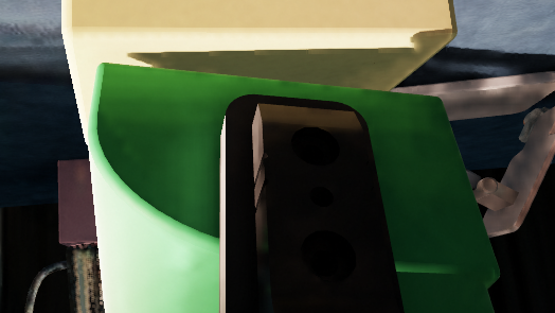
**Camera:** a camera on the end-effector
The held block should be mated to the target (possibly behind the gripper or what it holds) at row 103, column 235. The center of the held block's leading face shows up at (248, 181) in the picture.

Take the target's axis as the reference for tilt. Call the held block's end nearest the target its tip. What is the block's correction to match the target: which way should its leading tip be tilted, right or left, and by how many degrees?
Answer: Left, 2 degrees

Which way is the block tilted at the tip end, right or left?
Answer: Right

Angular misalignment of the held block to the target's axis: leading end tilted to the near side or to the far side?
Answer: far side

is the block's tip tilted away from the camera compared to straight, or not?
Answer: yes

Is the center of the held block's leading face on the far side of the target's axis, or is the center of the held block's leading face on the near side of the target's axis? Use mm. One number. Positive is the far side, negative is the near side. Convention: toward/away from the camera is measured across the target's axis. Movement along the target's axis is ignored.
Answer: 0.6

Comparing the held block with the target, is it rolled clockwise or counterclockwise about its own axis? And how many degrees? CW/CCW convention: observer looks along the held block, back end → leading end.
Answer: 0°

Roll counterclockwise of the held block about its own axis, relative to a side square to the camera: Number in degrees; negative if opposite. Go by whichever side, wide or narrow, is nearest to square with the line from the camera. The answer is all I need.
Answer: -11

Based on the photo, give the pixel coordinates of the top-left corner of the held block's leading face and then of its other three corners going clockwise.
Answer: (96, 57), (450, 81), (345, 260), (109, 250)

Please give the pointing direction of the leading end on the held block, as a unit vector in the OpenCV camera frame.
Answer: [-0.01, -0.78, 0.62]

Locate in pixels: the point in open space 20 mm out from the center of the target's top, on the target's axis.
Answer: (242, 190)

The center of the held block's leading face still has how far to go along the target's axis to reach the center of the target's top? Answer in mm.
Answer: 18.0 mm

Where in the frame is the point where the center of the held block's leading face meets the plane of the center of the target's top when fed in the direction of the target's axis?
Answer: (242, 103)

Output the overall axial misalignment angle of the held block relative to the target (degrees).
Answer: 25
